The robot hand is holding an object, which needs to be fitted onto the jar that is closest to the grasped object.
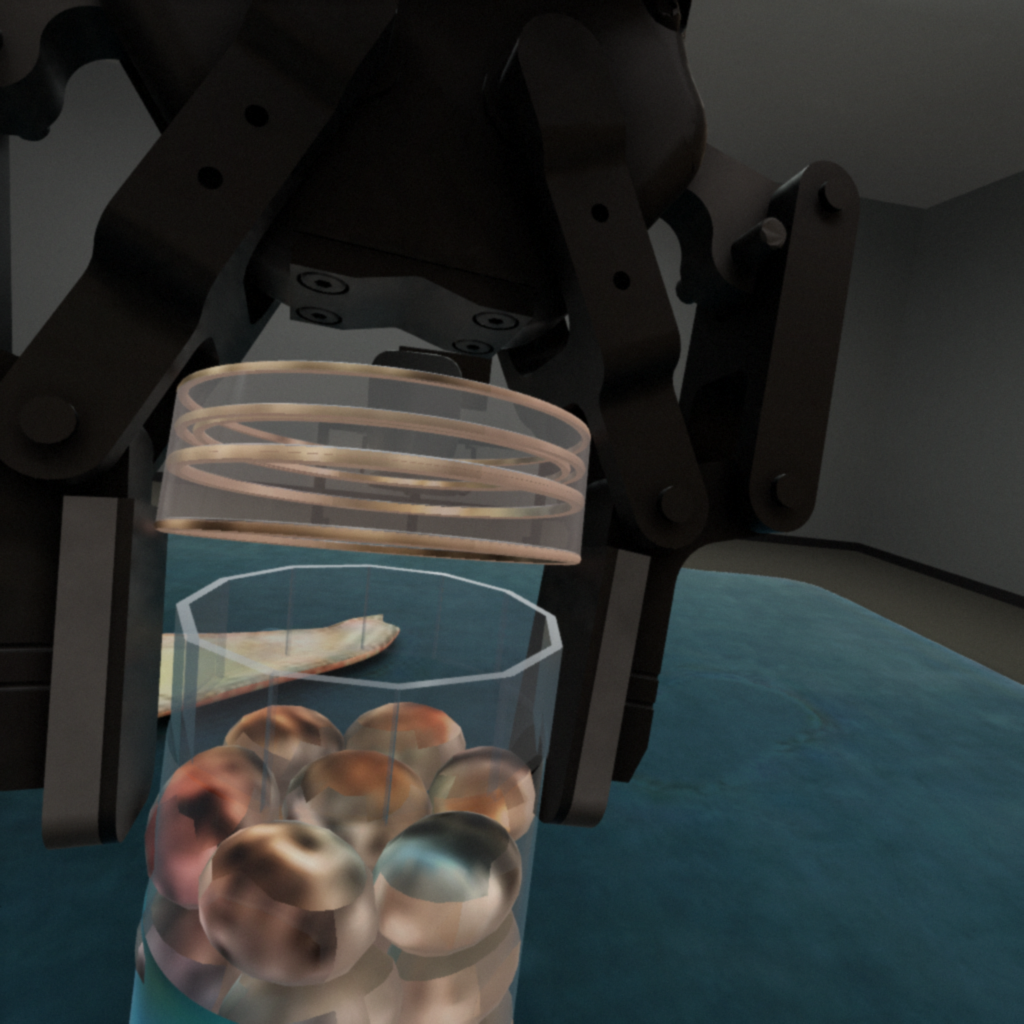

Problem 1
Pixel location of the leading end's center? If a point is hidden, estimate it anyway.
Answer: (379, 550)
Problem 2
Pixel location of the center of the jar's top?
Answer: (380, 610)
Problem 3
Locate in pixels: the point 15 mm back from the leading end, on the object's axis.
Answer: (389, 442)
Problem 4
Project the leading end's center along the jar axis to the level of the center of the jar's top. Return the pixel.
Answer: (374, 599)
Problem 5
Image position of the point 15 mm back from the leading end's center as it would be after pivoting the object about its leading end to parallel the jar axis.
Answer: (389, 440)
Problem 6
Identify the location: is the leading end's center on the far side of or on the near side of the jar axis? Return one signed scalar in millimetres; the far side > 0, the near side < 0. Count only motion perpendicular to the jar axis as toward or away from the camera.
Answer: 5
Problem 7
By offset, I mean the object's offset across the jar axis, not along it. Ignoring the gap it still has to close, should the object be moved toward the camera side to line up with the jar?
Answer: Yes
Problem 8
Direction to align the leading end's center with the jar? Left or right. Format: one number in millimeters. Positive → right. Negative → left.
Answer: 1
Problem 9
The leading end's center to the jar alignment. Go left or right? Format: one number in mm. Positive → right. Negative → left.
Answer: 1
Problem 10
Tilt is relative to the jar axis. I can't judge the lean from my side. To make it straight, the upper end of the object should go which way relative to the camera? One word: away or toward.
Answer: toward
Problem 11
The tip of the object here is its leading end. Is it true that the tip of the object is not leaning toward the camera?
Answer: No
